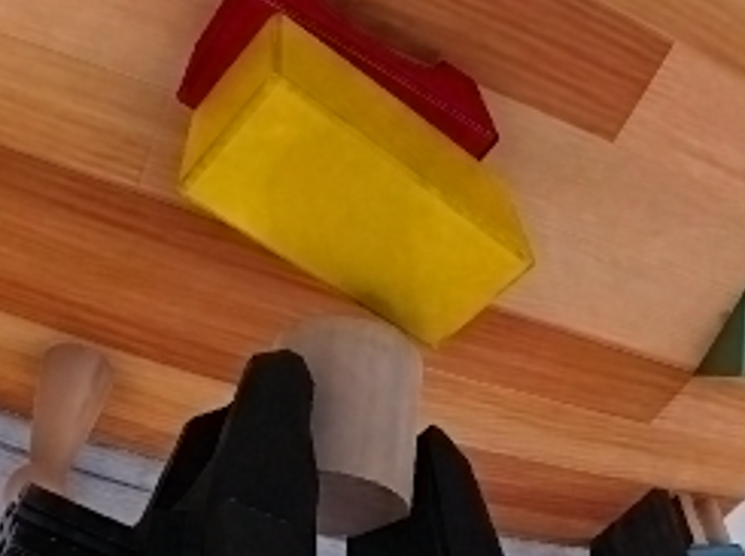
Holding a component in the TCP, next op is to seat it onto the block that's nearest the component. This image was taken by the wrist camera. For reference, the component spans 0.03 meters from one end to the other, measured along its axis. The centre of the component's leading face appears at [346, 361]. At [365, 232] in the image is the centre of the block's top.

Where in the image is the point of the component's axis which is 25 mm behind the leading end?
[328, 480]

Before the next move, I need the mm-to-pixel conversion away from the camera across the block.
4.7

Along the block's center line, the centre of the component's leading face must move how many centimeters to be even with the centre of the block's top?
0.43 cm

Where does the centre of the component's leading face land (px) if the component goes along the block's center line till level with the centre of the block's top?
[345, 345]

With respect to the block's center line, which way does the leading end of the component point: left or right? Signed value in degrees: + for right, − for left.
9

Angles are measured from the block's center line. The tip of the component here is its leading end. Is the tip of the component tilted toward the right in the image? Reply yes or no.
yes

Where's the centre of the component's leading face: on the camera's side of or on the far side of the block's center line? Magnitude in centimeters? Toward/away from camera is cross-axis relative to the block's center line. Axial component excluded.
Far side, 2.69 cm

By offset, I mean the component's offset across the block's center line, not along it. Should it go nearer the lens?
Yes

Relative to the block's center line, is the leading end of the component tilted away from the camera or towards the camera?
Towards

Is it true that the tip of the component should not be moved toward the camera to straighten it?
Yes
